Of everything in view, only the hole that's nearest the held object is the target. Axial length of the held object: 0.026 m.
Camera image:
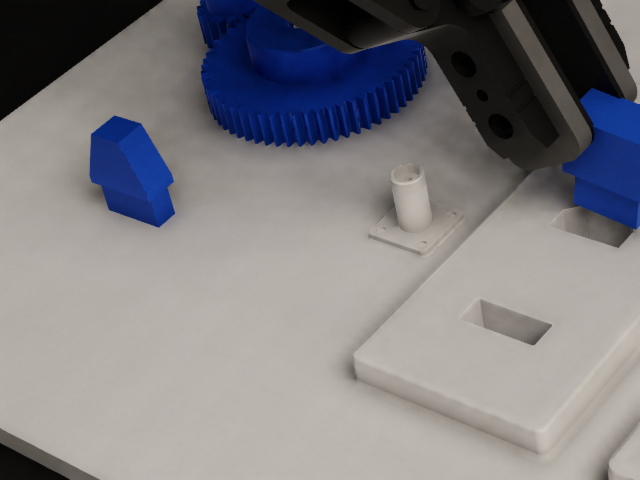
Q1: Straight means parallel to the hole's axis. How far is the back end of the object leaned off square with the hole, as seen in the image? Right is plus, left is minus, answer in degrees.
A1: 6.9°
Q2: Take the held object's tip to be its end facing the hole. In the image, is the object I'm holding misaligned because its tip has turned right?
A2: No
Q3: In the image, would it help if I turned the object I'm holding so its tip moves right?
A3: Yes
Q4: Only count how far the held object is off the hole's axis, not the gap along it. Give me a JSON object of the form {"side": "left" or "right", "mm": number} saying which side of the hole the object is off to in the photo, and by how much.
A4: {"side": "right", "mm": 5}
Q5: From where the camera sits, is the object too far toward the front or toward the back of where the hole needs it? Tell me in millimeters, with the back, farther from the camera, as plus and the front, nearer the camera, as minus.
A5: +2 mm
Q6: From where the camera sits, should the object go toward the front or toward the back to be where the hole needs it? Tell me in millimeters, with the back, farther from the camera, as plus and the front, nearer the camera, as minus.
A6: -2 mm
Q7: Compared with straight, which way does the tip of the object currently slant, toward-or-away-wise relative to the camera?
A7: Away from the camera
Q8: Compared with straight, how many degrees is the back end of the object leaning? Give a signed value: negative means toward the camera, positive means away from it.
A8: -4.1°
